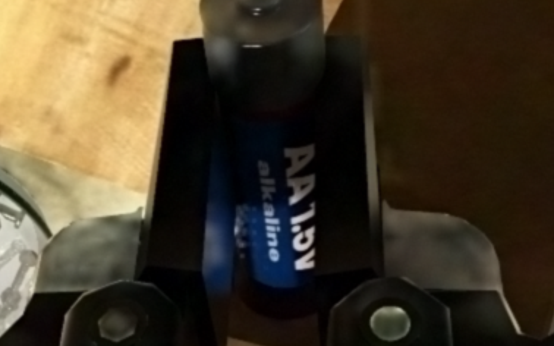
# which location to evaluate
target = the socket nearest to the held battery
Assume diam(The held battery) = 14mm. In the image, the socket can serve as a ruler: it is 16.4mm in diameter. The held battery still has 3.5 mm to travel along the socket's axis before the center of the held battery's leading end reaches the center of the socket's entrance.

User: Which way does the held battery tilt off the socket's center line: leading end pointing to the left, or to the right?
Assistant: Left

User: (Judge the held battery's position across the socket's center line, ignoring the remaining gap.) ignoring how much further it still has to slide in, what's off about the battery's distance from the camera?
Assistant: it's too far

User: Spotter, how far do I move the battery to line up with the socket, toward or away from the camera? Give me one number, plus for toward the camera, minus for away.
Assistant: +1.8 mm

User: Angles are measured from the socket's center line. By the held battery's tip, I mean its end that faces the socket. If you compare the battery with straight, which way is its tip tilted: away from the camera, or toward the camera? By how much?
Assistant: Away from the camera, 6 degrees

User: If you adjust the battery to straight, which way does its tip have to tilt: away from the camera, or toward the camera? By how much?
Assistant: Toward the camera, 6 degrees
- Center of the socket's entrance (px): (290, 273)
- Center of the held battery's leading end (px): (286, 249)
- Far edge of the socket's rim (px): (282, 232)
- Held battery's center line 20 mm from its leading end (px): (277, 162)
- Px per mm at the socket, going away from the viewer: 5.3
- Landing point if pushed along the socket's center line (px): (289, 264)
